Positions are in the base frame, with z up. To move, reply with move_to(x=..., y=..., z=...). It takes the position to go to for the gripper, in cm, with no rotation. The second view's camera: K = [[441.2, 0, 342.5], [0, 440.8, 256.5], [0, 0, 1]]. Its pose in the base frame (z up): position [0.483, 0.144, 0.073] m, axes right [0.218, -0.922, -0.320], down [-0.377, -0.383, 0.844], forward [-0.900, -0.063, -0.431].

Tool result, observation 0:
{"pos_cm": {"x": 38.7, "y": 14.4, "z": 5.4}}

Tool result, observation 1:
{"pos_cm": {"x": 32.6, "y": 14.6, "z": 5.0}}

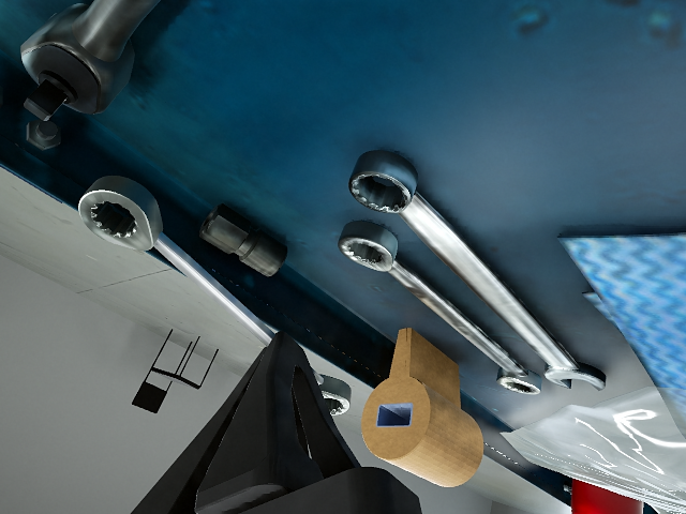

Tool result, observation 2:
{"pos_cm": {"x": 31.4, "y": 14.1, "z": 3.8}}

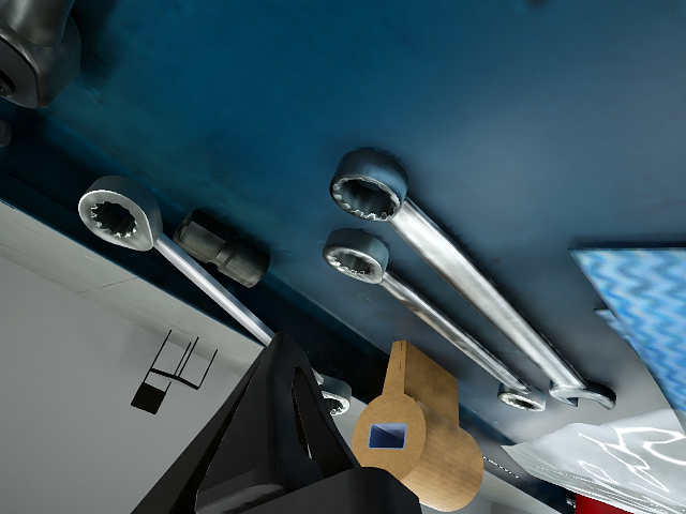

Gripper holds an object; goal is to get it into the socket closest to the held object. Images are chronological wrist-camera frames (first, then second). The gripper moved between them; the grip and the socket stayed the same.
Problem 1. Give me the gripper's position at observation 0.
{"x": 38.7, "y": 14.4, "z": 5.4}
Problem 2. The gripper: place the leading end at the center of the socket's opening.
move_to(x=29.3, y=11.2, z=4.0)
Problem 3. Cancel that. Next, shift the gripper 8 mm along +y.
move_to(x=31.4, y=14.9, z=3.8)
